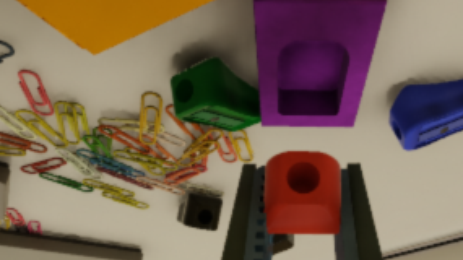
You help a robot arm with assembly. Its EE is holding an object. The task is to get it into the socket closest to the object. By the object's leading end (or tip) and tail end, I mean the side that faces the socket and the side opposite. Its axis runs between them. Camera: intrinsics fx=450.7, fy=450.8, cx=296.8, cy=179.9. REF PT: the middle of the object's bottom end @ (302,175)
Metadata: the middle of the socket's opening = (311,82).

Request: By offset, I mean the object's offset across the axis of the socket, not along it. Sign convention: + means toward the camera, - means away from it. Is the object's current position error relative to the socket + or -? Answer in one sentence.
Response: The error is +.
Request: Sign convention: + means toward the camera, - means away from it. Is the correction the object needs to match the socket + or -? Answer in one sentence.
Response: The correction is -.
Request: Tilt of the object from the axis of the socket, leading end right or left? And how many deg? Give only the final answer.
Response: 1° right
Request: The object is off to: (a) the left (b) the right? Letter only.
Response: a
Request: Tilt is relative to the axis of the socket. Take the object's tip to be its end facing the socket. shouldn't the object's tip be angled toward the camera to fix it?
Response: no
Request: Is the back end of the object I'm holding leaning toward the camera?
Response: No.
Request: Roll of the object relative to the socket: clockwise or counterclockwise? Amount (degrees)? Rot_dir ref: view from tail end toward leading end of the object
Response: 1° counterclockwise
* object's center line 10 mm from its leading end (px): (301,210)
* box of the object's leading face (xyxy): [265, 150, 340, 194]
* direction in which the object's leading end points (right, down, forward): [0.02, -0.95, 0.33]
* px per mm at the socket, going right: 3.2
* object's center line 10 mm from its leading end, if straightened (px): (302,208)
